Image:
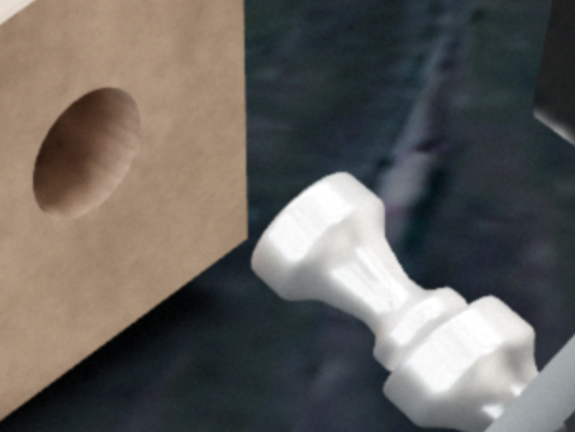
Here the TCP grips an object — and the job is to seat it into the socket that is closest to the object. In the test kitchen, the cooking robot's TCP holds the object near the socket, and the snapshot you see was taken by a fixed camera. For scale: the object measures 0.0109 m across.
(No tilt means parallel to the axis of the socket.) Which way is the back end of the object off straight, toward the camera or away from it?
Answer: Away from the camera, by 10°.
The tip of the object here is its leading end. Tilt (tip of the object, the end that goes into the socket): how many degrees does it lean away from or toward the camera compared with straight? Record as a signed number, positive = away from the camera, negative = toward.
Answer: -10°
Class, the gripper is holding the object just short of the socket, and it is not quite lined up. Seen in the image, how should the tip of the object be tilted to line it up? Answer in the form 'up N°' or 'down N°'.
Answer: down 10°
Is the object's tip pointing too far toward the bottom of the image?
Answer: No
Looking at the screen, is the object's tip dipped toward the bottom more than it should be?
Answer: No
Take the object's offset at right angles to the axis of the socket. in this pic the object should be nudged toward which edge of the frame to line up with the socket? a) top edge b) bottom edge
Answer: b
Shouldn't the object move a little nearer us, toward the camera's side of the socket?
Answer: Yes
